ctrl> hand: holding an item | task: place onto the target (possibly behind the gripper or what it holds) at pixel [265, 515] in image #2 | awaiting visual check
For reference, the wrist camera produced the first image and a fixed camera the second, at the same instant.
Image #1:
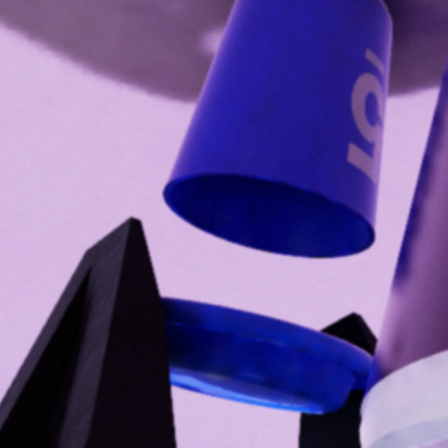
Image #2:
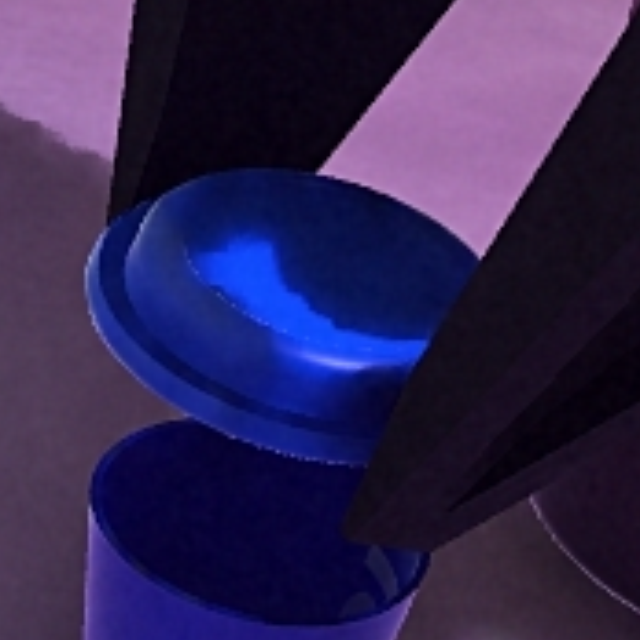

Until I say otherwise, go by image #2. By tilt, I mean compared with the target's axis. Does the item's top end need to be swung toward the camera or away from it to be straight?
The top end needs to be swung away from the camera.

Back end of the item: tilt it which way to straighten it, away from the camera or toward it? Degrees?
Away from the camera, 4°

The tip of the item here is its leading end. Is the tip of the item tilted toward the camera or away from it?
away

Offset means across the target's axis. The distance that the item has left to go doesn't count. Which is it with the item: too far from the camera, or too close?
Too far from the camera, 3.5 mm.

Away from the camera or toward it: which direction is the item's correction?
Toward the camera.

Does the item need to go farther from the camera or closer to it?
Closer to the camera, by 3.5 mm.
